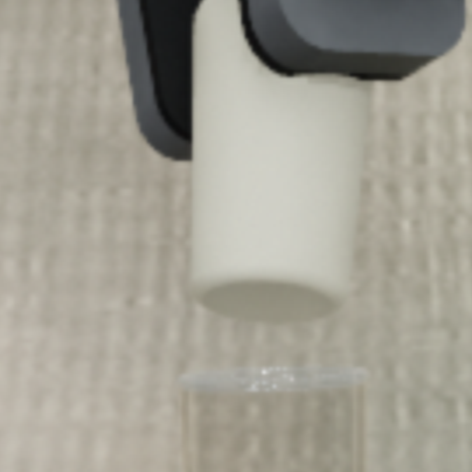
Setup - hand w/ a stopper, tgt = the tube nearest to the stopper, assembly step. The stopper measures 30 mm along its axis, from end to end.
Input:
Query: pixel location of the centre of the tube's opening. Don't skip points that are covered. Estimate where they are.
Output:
[272, 372]

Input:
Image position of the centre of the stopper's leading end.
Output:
[268, 303]

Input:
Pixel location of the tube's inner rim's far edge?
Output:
[272, 367]

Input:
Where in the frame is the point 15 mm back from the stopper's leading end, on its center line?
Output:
[277, 160]

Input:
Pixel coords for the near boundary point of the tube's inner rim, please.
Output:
[272, 378]

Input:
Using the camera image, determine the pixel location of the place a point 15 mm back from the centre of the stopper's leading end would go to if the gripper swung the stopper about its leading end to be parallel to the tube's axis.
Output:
[264, 148]

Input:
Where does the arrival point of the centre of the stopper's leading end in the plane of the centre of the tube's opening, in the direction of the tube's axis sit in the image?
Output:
[269, 373]

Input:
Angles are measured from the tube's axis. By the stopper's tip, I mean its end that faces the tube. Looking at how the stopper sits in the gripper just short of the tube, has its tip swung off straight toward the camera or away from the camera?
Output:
Its tip has swung 19° toward the camera.

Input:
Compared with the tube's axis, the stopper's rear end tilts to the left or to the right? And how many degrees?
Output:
5 deg right

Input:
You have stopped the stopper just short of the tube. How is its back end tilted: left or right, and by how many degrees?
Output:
Right, 5°

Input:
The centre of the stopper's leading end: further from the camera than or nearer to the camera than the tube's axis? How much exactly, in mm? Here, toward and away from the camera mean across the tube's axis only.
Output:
Hard to tell from this view: probably between 13.0 mm nearer and 11.0 mm further. A closer look or another angle would help.
